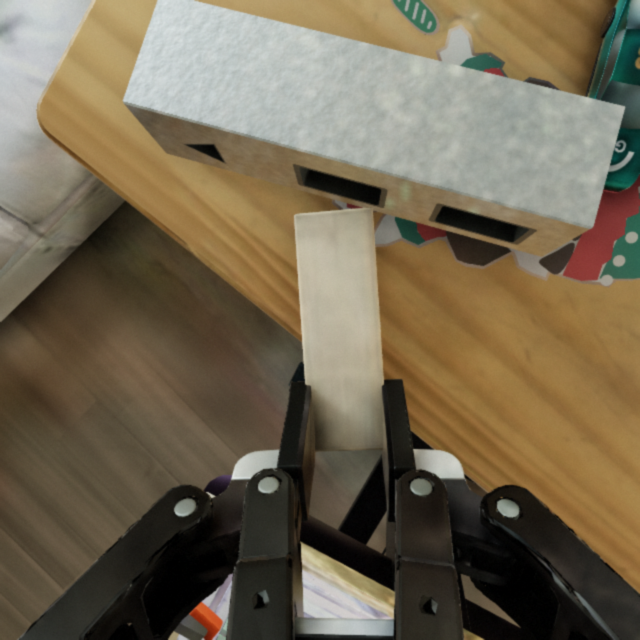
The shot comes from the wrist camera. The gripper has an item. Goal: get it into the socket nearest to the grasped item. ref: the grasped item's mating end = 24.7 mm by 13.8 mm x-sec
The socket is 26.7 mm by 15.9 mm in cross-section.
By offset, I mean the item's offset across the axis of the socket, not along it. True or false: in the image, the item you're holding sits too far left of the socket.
False
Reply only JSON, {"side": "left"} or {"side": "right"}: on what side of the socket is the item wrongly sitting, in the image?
{"side": "right"}
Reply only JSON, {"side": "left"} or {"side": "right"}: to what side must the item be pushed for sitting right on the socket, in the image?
{"side": "left"}
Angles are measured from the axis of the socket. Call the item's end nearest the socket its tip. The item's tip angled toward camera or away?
toward
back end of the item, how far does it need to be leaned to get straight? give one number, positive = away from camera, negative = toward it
-4°
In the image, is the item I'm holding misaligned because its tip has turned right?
No
